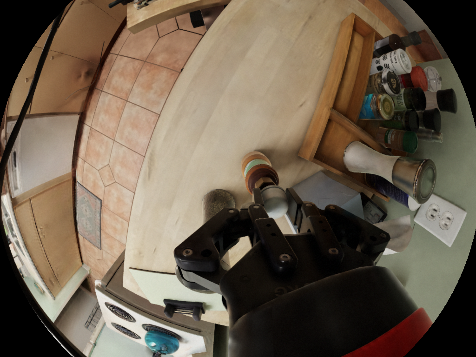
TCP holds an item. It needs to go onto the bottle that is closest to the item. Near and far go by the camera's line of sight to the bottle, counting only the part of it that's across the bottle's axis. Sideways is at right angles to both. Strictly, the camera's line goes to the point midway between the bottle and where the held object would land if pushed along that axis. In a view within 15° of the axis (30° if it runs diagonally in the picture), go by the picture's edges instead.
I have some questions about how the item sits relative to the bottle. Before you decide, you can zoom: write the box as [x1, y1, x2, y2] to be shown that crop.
[230, 140, 330, 240]
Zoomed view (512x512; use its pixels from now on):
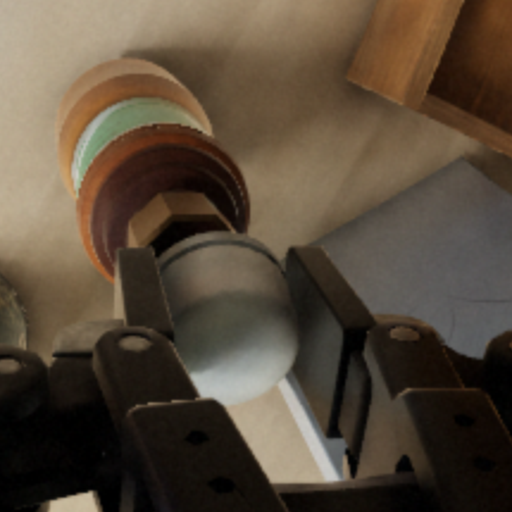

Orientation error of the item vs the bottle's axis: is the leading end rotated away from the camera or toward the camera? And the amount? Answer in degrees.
Toward, 10°

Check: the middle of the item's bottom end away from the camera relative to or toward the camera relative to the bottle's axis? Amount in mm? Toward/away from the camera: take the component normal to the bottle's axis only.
Away, 4 mm

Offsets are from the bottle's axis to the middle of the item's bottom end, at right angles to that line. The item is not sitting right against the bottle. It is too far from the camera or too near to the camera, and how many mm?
Too far from the camera, by 4 mm.

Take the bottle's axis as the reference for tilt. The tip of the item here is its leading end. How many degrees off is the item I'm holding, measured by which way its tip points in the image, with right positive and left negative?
7°

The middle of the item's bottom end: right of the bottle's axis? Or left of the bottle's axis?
Right
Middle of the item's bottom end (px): (213, 294)
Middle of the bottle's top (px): (190, 266)
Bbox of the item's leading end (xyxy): [139, 230, 284, 352]
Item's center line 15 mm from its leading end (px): (225, 339)
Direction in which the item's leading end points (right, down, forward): [0.01, -0.47, 0.88]
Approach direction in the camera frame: [-0.01, -0.28, 0.96]
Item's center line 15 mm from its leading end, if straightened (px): (229, 325)
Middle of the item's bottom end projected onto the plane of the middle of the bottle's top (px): (204, 278)
